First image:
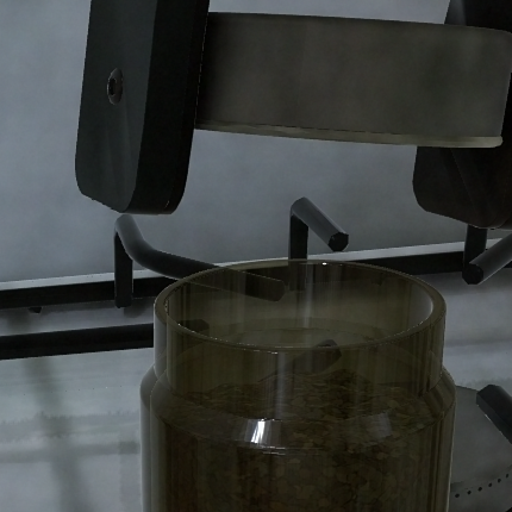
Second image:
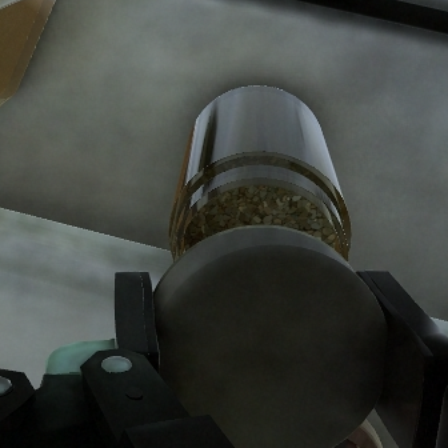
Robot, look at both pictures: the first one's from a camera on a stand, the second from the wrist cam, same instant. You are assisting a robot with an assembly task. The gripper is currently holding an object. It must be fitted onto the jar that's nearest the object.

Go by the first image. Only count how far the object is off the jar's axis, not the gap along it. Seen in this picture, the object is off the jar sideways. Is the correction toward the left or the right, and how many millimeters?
Toward the left, 2 mm

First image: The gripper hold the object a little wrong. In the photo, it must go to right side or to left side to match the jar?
Left side

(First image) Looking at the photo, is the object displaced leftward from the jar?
No

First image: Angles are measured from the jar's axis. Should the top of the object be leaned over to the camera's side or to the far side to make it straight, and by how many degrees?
To the camera's side, 11 degrees.

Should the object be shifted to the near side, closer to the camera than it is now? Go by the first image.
No

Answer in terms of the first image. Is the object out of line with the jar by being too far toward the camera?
Yes

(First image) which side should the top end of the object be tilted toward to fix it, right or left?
left

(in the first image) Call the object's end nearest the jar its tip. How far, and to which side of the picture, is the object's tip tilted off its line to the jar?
6° to the left
